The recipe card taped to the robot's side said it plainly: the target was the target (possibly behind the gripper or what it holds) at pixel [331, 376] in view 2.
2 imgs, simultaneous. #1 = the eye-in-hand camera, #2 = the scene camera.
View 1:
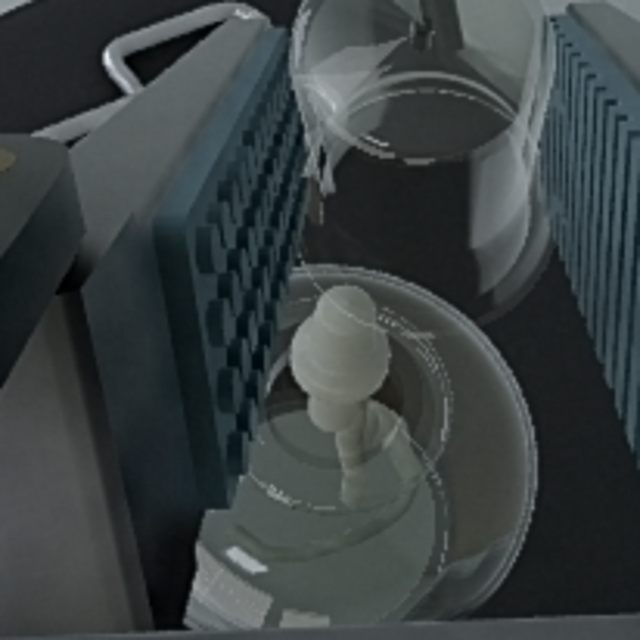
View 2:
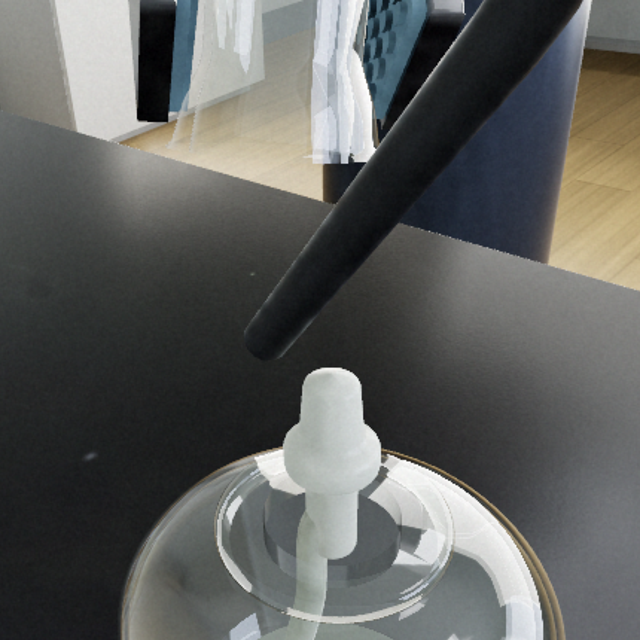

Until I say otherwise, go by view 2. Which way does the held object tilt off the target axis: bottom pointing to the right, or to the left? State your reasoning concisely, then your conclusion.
Bottom at x=273, y=155
20 mm back along its center line: x=284, y=19
If it were straight, that would be at x=268, y=22
The difference has a component of 14.9 px to the right
At about 6.8 px/mm, that's 14.9 / 6.8 = 2.2 mm
Its upper end leans asin(2.2 / 20) = 6° that way, so its bottom points to the left
So: left
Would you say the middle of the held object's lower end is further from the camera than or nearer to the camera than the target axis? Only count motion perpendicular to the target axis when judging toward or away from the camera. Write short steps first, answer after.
View 2: bottom at x=273, y=155, target at x=331, y=376
View 1: bottom at x=425, y=210, target at x=347, y=304
Let g be the gap along the axis, d the offset away from view 2's camera, and s the offset to the right in view 2
s ≈ -8.7 mm
In view 2 it looks 35.0 mm out along the axis: 0.81 g + 0.58 d + 0.02 s = 35.0
In view 1 it looks 13.5 mm out along the axis: 0.53 g - 0.85 d + 0.04 s = 13.5
Solving: g = 38.1 mm, d = 7.5 mm
So: further
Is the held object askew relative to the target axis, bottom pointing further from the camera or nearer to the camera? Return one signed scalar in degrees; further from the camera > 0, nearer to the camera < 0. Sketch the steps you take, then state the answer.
If it were straight, the held object would be seen about 70° from end-on
It's seen about 86° from end-on
Its upper end leans 86 - 70 = 16° further from the camera, so its bottom points nearer to the camera
So: -16
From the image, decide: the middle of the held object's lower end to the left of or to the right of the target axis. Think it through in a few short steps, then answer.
Bottom at x=273, y=155, target at x=331, y=376
Gap along the axis ≈ 37.9 mm
Pushed straight on, it lands at x=281, y=353
Its miss has a component of 49.2 px to the left
Scale that way ≈ 5.63 px/mm
Offset = 49.2 / 5.63 = 8.7 mm
So: left
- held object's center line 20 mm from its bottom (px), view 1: x=423, y=141
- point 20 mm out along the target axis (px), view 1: x=356, y=234
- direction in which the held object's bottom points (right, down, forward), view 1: [0.03, 0.28, 0.96]
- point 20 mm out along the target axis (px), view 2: x=331, y=275
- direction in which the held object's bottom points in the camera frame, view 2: [-0.05, 0.95, 0.31]
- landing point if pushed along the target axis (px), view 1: x=393, y=351
